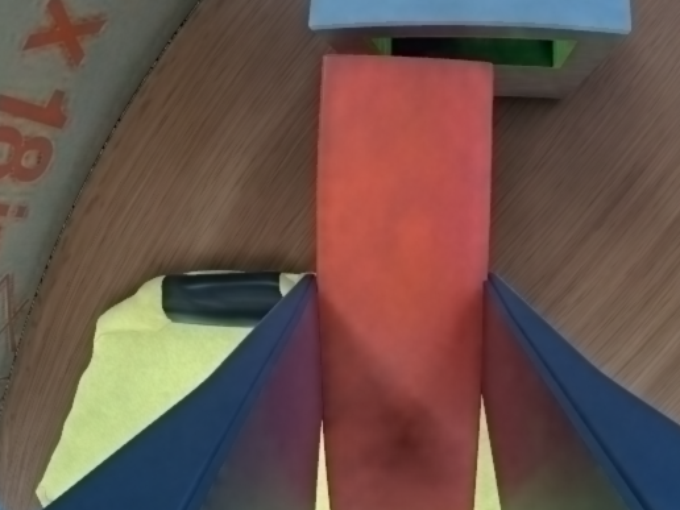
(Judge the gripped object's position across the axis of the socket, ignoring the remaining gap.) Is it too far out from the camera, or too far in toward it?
Too far in toward the camera, 3 mm.
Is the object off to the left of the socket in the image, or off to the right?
It's off to the left.
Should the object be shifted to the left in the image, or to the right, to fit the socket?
It should be shifted to the right.
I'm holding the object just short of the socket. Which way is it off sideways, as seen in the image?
Left.
